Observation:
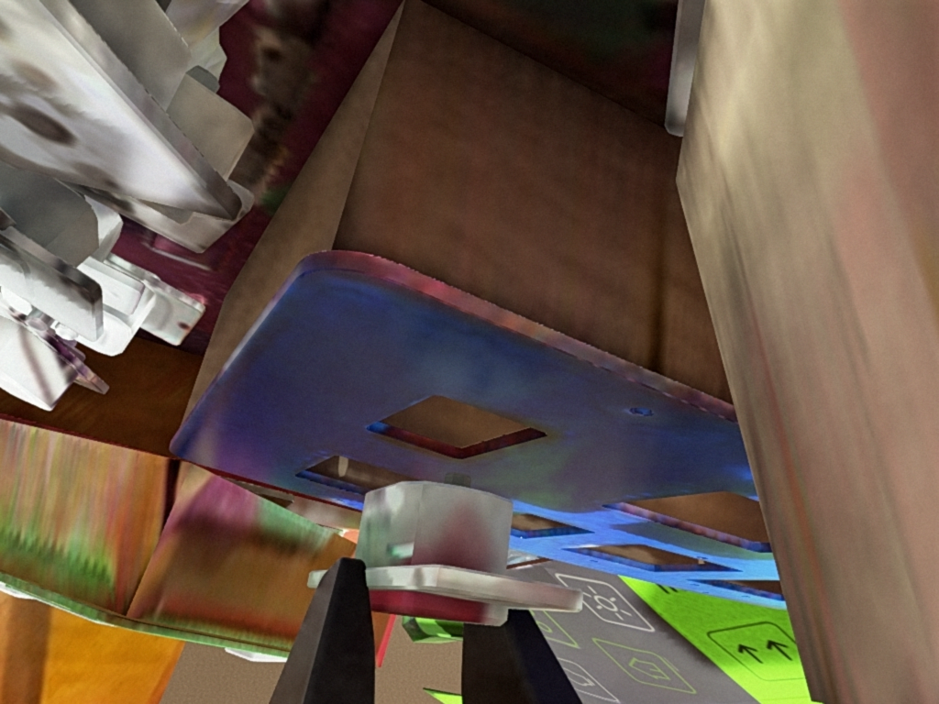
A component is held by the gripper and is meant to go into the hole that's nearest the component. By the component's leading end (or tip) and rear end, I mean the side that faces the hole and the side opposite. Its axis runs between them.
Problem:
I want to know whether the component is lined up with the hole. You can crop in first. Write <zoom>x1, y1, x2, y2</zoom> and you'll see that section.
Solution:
<zoom>310, 320, 670, 680</zoom>
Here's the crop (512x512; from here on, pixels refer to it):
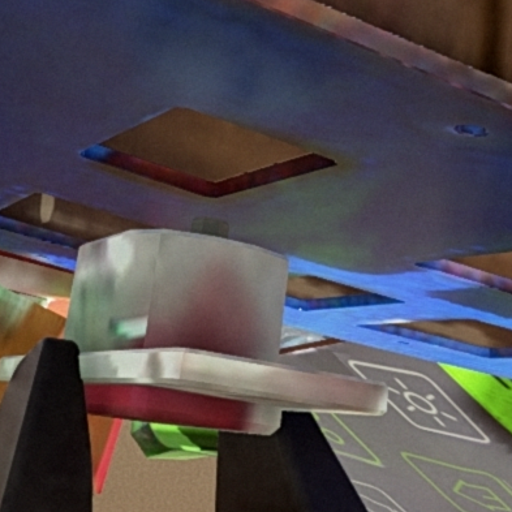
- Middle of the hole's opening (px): [197, 157]
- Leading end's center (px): [184, 227]
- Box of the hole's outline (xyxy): [75, 105, 341, 196]
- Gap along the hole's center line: 8.3 mm

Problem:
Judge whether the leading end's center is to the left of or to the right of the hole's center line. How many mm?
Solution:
Right, 0.2 mm

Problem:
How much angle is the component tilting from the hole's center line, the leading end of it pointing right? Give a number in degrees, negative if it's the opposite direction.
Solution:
-4.4
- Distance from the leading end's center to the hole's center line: 1.7 mm
